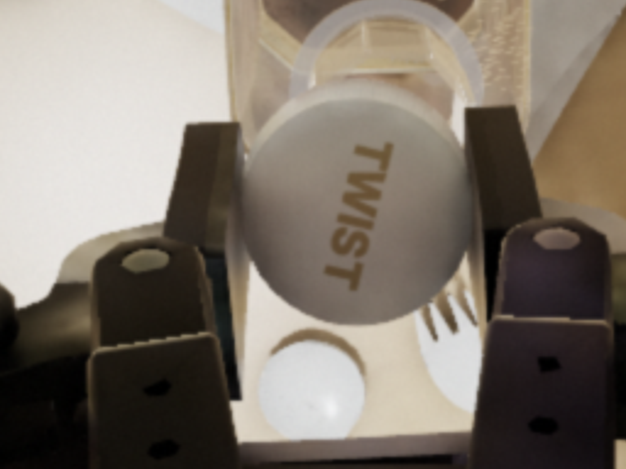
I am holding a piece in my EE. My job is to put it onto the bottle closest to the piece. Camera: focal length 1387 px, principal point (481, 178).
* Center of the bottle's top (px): (393, 128)
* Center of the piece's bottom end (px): (356, 191)
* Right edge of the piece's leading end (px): (469, 180)
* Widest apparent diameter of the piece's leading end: 228 px
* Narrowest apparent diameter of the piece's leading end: 222 px
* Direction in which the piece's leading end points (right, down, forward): [-0.09, -0.11, 0.99]
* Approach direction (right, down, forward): [-0.10, -0.34, 0.93]
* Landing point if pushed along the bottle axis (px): (354, 144)
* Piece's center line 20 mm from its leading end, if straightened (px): (359, 246)
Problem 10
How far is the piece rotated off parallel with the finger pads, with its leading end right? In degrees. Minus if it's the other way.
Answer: 0
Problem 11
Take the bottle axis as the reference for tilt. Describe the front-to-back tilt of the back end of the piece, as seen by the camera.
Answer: Leaning toward the camera
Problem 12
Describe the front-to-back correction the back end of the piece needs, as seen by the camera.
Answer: Leaning away from the camera
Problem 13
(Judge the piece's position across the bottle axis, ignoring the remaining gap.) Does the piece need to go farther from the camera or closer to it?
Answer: Closer to the camera, by 2 mm.
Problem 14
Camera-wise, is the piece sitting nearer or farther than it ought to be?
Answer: farther
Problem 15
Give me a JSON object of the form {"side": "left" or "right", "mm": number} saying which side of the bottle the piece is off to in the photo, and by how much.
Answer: {"side": "left", "mm": 6}
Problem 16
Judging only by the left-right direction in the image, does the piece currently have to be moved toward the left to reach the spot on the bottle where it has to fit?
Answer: No
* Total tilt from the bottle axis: 14°
